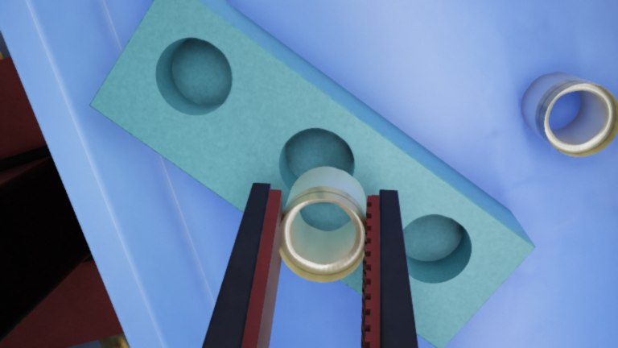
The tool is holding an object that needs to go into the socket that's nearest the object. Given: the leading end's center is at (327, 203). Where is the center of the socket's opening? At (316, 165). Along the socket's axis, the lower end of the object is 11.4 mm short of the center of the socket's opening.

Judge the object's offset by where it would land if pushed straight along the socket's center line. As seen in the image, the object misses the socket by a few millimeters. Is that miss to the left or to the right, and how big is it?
To the right, 5.5 mm
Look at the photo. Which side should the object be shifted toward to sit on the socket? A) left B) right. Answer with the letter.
A
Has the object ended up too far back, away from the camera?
Yes
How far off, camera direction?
7.8 mm too far from the camera.
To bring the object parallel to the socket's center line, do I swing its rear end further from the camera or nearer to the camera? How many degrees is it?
nearer, 0.7°
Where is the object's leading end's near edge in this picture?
(334, 166)
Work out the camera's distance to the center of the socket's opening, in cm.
20.1 cm
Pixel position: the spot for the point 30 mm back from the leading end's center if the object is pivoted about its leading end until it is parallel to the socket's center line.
(321, 240)
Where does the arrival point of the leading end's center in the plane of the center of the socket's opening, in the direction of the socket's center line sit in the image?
(328, 191)
